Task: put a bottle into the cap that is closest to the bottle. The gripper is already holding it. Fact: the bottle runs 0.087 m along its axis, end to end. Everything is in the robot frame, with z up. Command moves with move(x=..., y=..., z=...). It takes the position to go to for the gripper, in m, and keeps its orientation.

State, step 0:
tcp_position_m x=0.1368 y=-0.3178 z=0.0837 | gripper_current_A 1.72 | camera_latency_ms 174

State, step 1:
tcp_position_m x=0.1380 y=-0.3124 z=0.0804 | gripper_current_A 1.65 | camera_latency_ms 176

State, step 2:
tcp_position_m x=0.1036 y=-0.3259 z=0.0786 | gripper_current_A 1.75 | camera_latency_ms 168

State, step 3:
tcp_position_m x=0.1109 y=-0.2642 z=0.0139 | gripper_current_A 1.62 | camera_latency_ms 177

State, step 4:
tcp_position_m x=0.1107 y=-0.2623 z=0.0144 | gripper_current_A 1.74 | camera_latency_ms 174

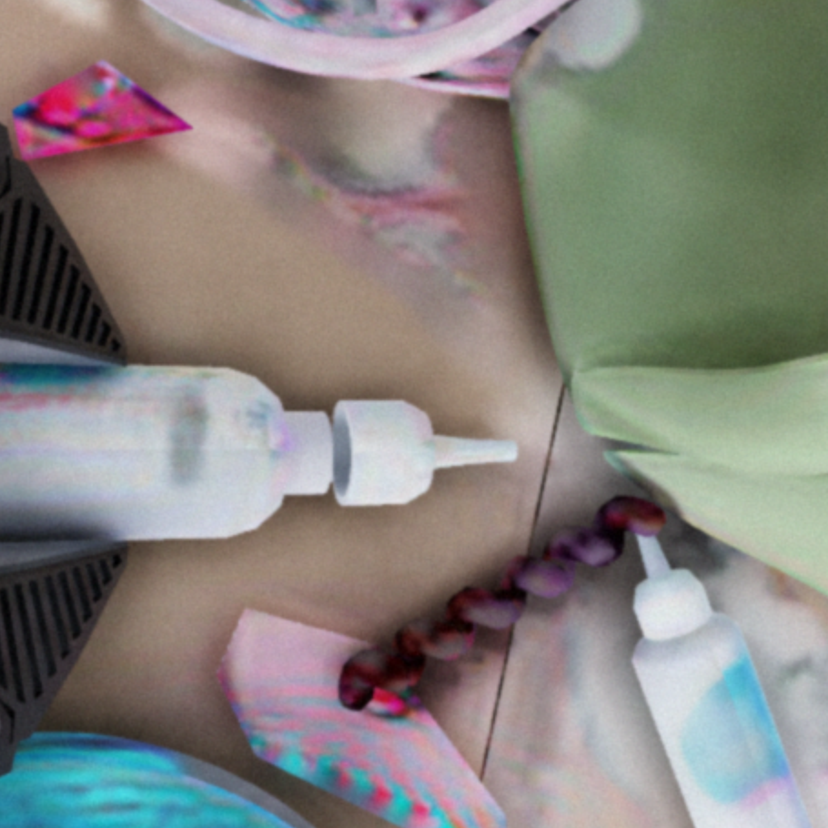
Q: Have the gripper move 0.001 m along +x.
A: move(x=0.1117, y=-0.2623, z=0.0144)
